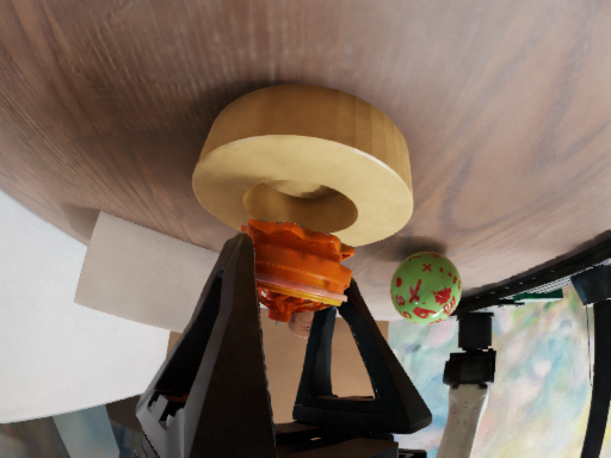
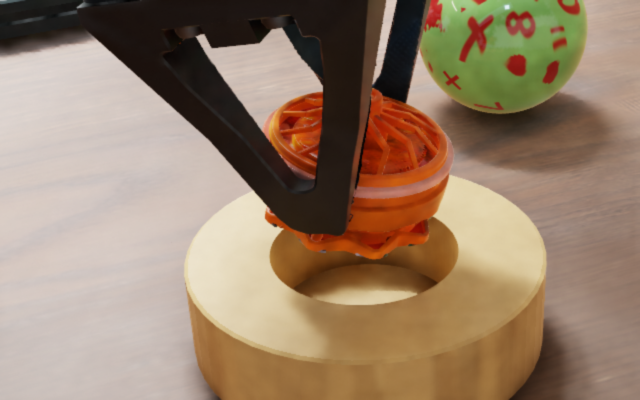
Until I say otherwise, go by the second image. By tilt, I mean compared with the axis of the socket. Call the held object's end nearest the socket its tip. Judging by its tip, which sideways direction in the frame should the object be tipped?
Right

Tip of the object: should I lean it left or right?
Right.

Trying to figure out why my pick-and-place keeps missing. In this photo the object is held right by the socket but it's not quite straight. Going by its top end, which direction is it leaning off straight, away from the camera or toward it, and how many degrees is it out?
Toward the camera, 3°

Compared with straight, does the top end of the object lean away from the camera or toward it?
toward

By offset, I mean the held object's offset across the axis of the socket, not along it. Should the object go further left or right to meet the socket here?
right
